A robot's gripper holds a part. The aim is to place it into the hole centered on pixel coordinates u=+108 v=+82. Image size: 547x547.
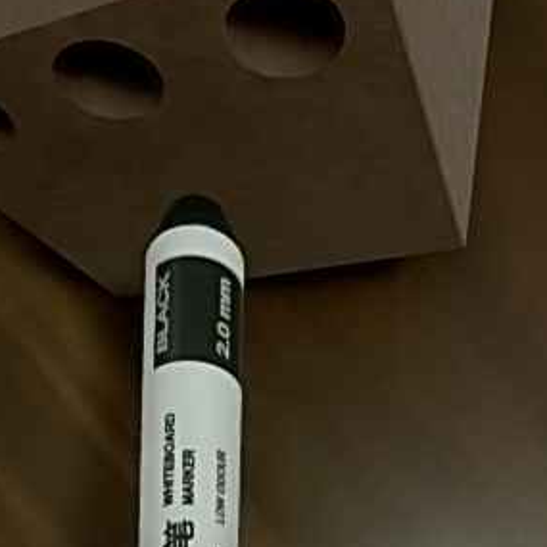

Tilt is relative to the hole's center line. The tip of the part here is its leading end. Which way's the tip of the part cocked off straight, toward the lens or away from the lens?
Away
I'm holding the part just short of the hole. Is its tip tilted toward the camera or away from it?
Away from the camera.
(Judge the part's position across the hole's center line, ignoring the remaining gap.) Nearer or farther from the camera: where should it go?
nearer
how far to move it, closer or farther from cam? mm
closer, 4 mm
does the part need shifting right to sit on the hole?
no
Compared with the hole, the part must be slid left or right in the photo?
Left
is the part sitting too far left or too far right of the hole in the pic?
too far right
